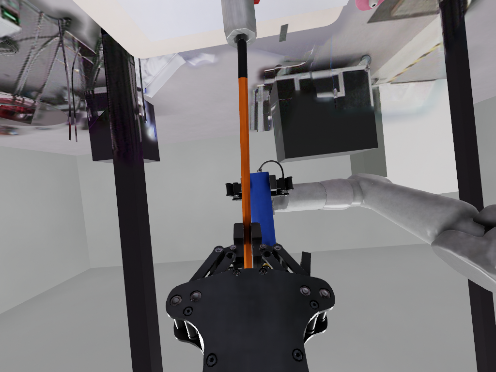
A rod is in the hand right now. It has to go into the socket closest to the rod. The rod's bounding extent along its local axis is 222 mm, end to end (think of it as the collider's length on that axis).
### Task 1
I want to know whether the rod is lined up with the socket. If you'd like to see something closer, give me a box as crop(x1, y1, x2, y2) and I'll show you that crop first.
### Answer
crop(200, 0, 300, 100)
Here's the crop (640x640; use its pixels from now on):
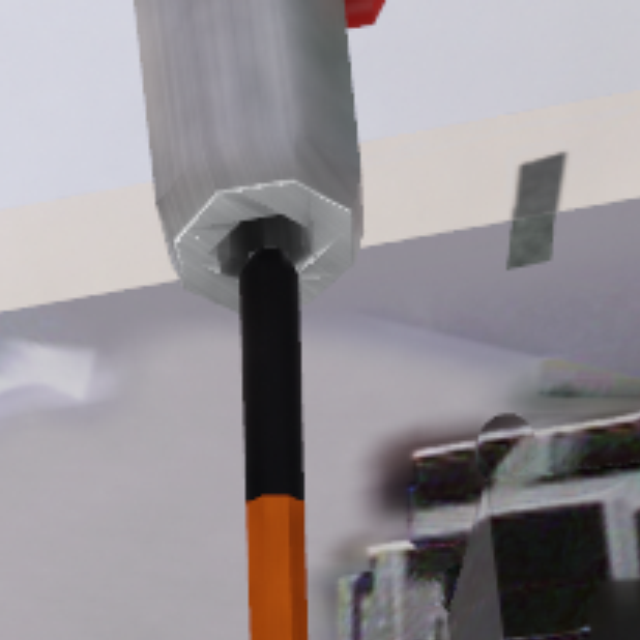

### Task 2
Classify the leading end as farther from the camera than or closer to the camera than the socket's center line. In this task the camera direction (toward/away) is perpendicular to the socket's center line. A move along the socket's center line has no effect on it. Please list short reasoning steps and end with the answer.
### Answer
Leading end at (268, 255), socket at (266, 252)
Gap along the axis ≈ 2.3 mm
Pushed straight in, it lands at (266, 235)
Its miss has a component of 17.4 px closer to the camera
Scale that way ≈ 6.06 px/mm
Offset = 17.4 / 6.06 = 2.9 mm
Final answer: closer

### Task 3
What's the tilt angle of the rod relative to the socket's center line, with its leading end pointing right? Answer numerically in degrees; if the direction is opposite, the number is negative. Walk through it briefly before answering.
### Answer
Leading end at (268, 255)
30 mm back along its center line: (275, 527)
If it were straight, that would be at (295, 513)
The difference has a component of 21.8 px left
At about 8.44 px/mm, that's 21.8 / 8.44 = 2.6 mm
Its rear end leans asin(2.6 / 30) = 5° that way, so its leading end points right
Final answer: 5

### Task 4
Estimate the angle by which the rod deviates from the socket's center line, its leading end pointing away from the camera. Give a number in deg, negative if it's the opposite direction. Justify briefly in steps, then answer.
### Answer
Leading end at (268, 255)
30 mm back along its center line: (275, 527)
If it were straight, that would be at (295, 513)
The difference has a component of 13.9 px farther from the camera
At about 4.2 px/mm, that's 13.9 / 4.2 = 3.3 mm
Its rear end leans asin(3.3 / 30) = 6° that way, so its leading end points closer to the camera
Final answer: -6

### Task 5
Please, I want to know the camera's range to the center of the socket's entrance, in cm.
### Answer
18.9 cm

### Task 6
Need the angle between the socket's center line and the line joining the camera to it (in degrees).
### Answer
55 deg

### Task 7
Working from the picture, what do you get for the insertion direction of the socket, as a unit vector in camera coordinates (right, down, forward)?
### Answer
[-0.11, -0.99, -0.02]
